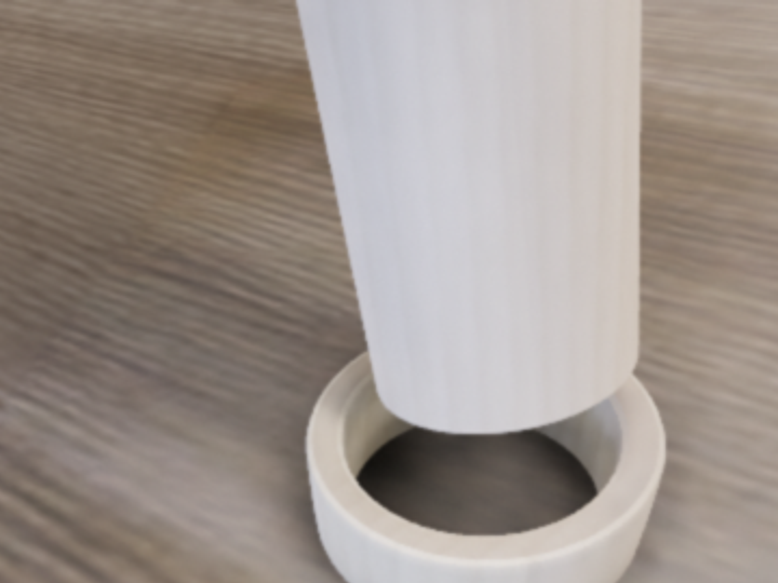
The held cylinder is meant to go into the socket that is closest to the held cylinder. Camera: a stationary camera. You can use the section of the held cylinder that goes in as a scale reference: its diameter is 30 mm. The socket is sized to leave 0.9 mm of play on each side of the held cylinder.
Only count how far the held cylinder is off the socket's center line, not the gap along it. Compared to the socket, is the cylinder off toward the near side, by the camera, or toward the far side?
Toward the far side, 5.8 mm.
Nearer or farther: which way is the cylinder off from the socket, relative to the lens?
Farther
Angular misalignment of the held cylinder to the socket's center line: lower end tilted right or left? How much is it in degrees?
right, 9°
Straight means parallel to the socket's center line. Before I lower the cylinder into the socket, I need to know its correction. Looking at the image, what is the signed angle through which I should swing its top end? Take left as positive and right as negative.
-9°
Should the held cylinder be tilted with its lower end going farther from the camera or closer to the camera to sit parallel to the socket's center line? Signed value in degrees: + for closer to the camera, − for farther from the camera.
-11
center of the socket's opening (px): (476, 426)
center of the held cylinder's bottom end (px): (500, 363)
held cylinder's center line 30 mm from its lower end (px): (474, 105)
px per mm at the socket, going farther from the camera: 5.8
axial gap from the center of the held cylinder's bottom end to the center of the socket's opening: 5.3 mm
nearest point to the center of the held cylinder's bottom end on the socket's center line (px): (478, 395)
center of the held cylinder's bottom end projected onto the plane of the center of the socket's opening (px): (497, 394)
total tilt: 14°
